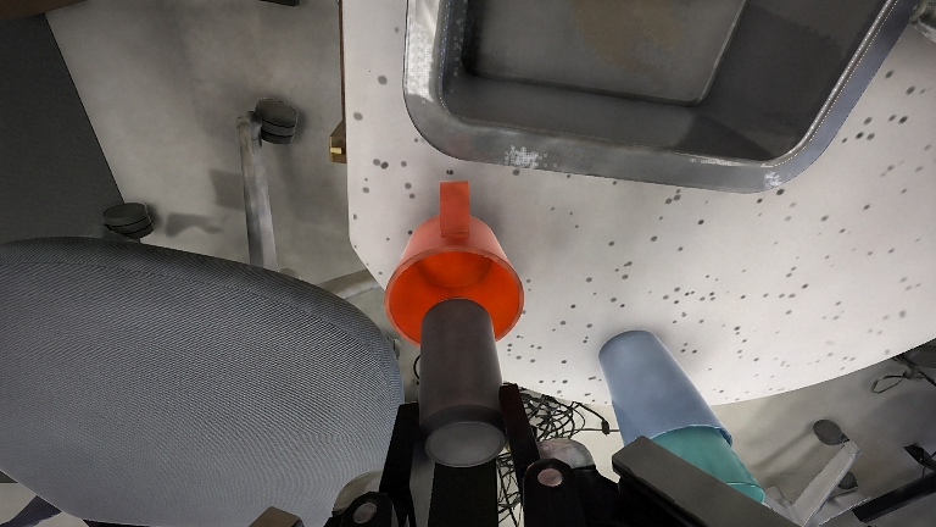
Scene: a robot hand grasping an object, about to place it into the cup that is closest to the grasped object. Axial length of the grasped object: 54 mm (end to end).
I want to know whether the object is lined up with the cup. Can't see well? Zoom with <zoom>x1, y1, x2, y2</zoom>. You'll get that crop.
<zoom>230, 157, 600, 527</zoom>
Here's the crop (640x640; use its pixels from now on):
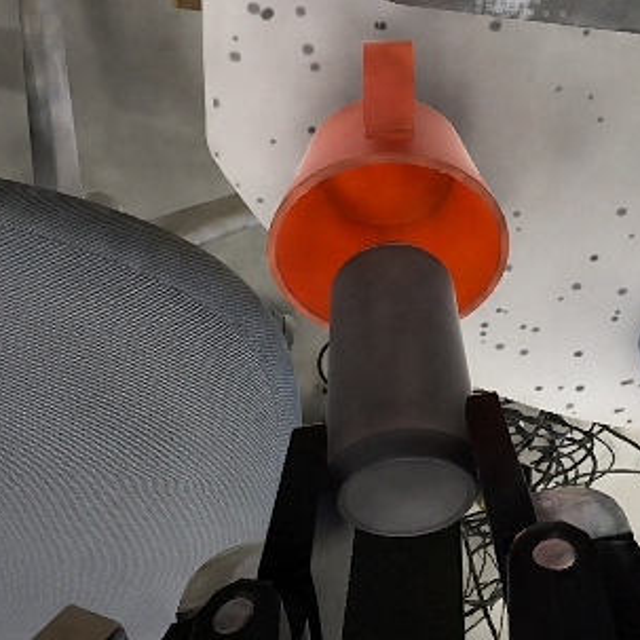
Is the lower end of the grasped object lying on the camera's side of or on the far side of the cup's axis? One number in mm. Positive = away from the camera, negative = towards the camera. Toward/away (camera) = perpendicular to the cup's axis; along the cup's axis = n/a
0
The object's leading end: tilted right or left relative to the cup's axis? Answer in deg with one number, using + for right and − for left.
-1.3
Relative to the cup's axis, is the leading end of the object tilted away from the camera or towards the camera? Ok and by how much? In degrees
0.8 degrees away
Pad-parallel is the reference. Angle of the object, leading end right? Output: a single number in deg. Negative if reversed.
1.1
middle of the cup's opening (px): [389, 257]
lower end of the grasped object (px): [391, 281]
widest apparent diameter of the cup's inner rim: 224 px
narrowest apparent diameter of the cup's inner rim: 170 px
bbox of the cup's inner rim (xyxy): [276, 163, 500, 335]
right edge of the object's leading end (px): [445, 277]
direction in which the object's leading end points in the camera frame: [-0.07, -0.56, 0.83]
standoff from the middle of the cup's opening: 8 mm
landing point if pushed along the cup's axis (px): [390, 257]
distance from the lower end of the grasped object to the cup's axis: 0 mm
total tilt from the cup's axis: 1.5 degrees
